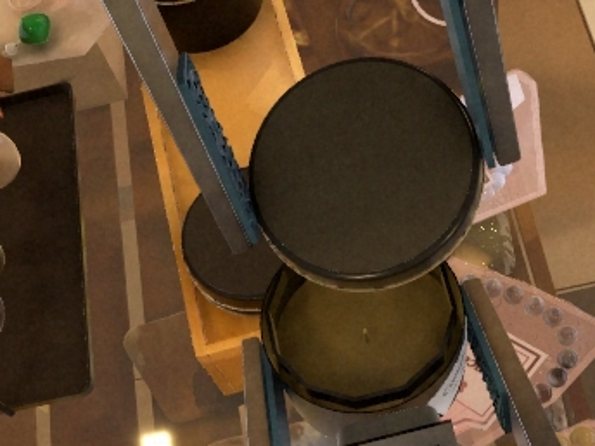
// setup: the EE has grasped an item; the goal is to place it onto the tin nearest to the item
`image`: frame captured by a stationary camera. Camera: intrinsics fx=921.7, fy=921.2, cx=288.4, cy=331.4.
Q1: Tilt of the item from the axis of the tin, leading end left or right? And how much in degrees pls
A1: Right, 5.3°
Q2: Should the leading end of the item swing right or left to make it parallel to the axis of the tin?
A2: Left
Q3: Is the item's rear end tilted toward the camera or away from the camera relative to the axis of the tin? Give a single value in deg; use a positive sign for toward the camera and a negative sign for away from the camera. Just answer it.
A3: +11.7
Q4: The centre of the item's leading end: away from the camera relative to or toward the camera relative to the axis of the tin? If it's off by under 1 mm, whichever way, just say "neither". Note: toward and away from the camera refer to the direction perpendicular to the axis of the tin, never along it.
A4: Away
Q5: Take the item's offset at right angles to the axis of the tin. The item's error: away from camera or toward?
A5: Away from the camera.
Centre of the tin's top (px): (358, 309)
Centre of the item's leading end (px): (365, 177)
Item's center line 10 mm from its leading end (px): (360, 165)
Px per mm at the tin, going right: 3.3
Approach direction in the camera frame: [0.18, 0.38, 0.91]
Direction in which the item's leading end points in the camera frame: [0.23, 0.17, 0.96]
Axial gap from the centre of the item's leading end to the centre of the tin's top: 30.0 mm
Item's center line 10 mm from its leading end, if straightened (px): (362, 158)
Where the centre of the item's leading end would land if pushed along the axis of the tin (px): (375, 228)
